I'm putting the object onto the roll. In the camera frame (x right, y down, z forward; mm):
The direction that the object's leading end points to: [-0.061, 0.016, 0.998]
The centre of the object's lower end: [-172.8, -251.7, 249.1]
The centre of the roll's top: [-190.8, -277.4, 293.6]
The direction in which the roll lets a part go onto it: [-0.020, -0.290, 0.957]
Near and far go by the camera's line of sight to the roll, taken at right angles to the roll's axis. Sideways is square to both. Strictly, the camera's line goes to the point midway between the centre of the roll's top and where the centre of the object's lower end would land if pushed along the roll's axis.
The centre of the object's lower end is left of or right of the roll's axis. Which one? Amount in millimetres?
Right, 3.7 mm
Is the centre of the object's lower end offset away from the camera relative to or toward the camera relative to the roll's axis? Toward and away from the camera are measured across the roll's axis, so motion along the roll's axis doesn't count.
Toward
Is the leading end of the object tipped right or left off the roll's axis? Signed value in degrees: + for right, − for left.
-14
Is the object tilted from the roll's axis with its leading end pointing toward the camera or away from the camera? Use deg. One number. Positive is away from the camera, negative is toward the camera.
-11
